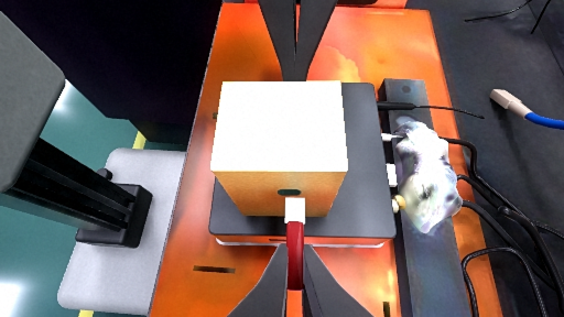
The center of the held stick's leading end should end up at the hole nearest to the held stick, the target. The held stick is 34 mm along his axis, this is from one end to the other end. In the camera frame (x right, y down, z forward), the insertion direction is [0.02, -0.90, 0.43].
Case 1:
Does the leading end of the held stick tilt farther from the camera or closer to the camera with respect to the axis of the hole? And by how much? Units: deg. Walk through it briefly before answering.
If it were straight, the held stick would be seen about 73° from end-on
It's seen about 77° from end-on
Its rear end leans 77 - 73 = 4° farther from the camera, so its leading end points closer to the camera
=> closer, 4 degrees
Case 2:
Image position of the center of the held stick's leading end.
(295, 198)
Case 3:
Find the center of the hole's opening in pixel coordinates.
(289, 192)
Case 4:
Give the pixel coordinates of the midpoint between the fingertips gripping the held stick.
(294, 255)
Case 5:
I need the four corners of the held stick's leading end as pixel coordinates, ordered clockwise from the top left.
(285, 197), (305, 197), (304, 199), (285, 199)
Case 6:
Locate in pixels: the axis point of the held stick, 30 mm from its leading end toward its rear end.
(294, 278)
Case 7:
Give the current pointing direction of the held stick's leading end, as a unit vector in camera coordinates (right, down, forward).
[0.02, -0.93, 0.37]
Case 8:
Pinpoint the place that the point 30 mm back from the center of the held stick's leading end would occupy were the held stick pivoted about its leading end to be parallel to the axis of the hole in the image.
(294, 278)
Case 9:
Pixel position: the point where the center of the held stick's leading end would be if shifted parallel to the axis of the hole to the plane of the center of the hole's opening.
(295, 192)
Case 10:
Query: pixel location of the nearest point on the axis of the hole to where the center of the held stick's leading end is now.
(289, 198)
